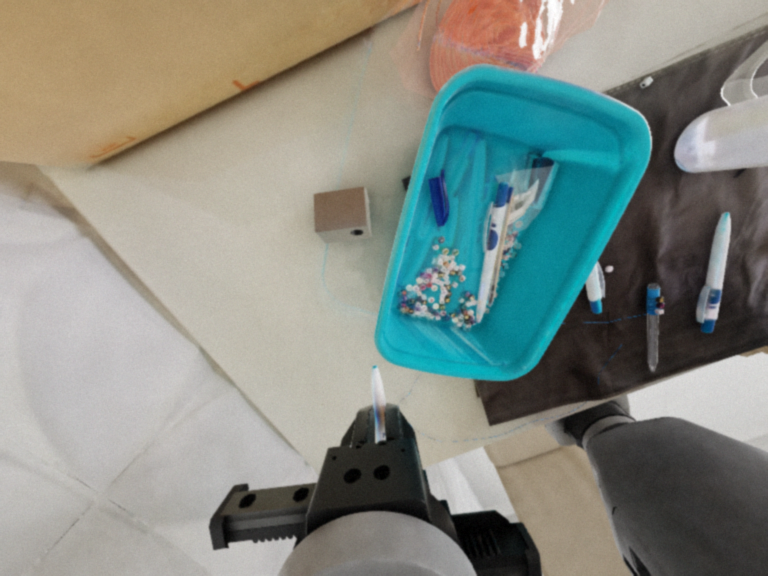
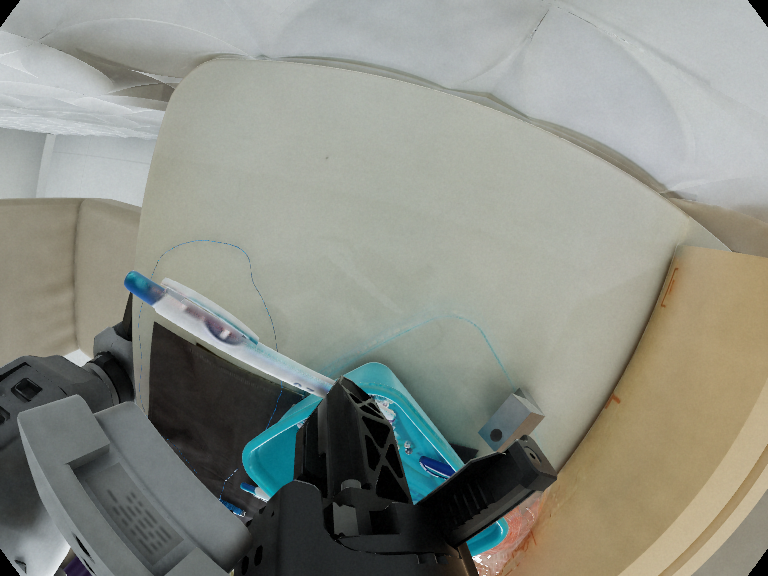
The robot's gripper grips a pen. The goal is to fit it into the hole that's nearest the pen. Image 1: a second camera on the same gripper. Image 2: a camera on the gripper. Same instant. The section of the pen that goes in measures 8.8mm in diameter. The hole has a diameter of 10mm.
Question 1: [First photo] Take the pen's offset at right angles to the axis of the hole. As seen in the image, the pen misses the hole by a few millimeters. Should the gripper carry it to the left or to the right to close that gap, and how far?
To the left, 5.8 mm

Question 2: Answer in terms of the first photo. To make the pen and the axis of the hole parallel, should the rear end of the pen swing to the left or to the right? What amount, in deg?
Left, 2°

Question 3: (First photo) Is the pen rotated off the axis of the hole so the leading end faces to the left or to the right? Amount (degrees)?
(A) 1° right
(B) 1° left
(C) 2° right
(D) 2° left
D

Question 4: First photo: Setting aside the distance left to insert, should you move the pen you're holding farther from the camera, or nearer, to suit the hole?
Nearer

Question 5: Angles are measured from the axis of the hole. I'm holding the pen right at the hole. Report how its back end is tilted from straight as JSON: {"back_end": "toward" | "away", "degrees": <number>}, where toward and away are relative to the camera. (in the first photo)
{"back_end": "away", "degrees": 13}
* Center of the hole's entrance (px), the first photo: (357, 232)
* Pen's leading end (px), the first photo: (374, 365)
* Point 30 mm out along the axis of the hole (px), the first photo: (359, 269)
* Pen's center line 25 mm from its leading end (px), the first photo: (378, 399)
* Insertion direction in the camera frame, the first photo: [-0.09, -0.98, 0.20]
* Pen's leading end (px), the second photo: (394, 416)
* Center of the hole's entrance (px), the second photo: (496, 435)
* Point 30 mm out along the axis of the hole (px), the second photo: (476, 432)
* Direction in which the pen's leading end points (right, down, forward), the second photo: [0.78, 0.50, 0.37]
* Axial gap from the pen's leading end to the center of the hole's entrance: 99.7 mm
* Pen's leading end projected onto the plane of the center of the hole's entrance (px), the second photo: (486, 433)
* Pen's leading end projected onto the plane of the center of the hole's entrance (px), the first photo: (364, 235)

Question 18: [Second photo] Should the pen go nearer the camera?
Yes

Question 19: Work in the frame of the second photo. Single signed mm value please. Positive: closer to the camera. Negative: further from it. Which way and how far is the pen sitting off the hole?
-8.5
